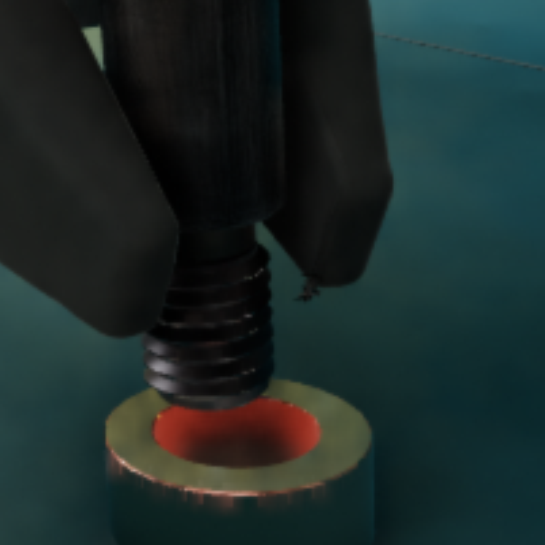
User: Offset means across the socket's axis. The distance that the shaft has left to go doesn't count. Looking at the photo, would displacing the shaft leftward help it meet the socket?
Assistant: No
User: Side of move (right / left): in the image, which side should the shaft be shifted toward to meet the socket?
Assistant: Right
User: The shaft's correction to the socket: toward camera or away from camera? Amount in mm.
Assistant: Away from camera, 3.4 mm.
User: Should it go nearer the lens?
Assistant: No
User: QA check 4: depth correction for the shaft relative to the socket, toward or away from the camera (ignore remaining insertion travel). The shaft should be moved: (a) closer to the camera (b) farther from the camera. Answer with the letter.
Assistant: b
